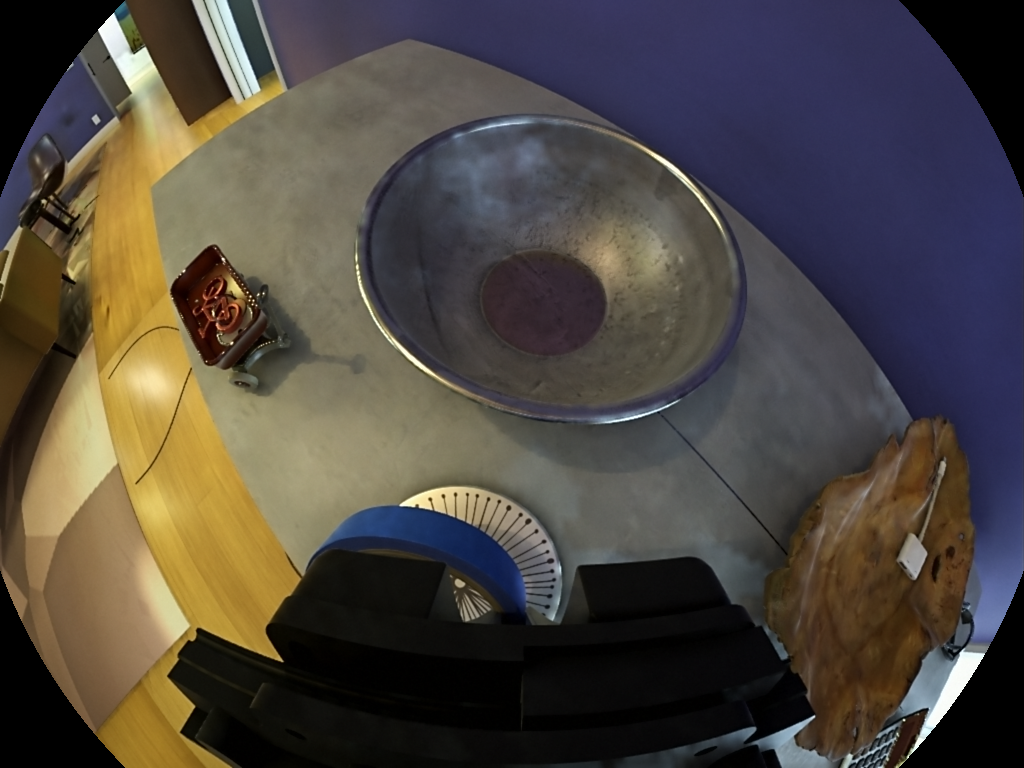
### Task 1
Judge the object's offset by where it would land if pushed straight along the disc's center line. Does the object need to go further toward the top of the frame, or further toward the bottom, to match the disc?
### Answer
Further toward the top

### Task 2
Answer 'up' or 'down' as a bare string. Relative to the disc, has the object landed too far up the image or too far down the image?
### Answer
down

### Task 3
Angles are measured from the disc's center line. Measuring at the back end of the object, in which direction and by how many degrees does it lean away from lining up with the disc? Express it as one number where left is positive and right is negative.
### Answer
+4°

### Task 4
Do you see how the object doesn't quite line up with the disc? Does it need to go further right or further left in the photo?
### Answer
It needs to go further right.

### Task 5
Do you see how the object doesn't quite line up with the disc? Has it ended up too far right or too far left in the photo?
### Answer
It's ended up too far left.

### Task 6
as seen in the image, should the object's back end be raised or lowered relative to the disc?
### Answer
it should be raised.

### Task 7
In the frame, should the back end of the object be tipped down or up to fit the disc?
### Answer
up

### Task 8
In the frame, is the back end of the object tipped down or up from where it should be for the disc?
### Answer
down
